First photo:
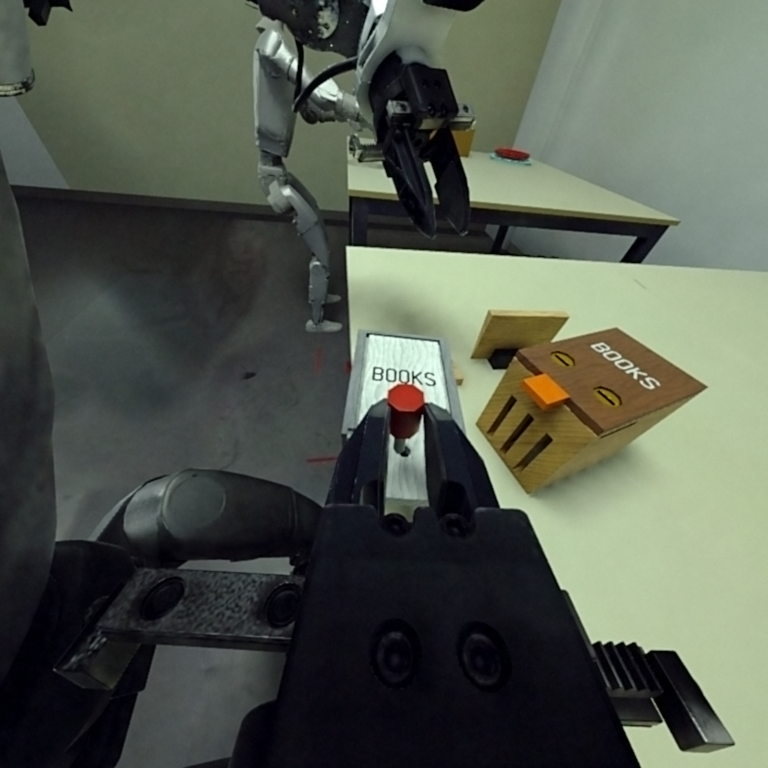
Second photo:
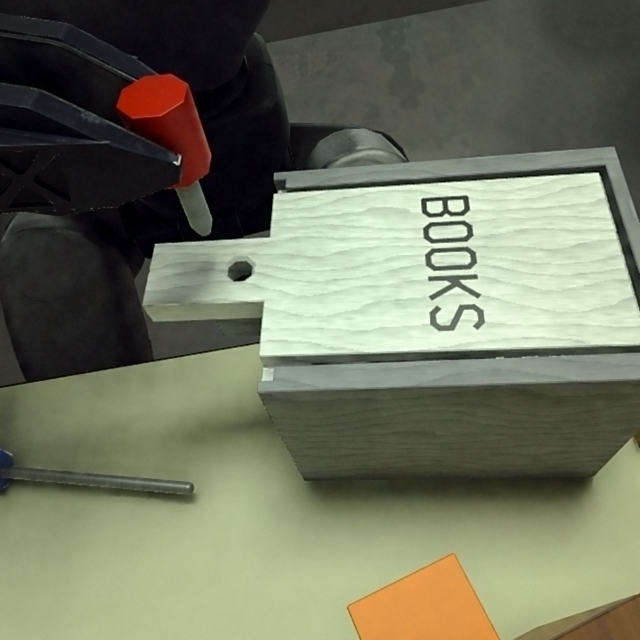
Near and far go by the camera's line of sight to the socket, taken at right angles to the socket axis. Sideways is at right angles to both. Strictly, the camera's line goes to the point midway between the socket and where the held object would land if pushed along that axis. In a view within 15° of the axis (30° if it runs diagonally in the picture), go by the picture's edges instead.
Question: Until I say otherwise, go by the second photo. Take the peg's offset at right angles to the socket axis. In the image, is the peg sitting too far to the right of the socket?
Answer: No
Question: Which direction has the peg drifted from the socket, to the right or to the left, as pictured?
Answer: It has drifted to the left.
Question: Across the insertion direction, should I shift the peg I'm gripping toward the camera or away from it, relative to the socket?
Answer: I should shift it toward the camera.
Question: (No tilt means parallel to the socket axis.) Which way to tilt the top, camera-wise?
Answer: Toward the camera.
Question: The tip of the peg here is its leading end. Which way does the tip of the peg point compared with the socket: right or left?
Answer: Left
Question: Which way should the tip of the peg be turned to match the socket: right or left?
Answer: Right
